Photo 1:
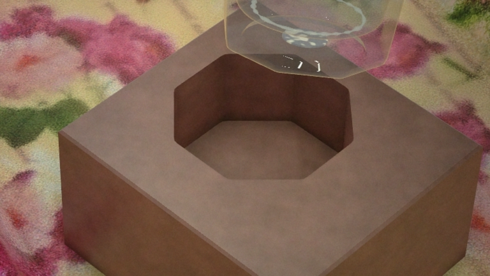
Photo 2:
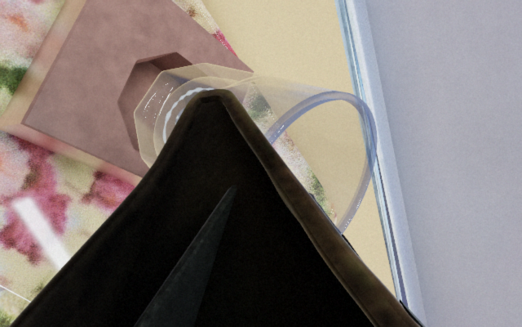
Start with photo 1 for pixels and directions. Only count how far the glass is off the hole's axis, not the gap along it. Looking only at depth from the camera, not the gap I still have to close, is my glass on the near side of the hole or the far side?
It's on the far side.
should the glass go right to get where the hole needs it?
no
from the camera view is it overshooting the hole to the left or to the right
to the right
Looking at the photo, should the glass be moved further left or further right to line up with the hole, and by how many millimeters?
Further left, 11 mm
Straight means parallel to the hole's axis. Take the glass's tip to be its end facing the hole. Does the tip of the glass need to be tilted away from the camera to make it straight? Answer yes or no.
yes
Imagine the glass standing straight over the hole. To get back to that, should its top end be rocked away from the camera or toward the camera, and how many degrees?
Toward the camera, 21 degrees.
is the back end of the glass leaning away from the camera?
yes
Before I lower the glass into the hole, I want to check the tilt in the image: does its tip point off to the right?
No
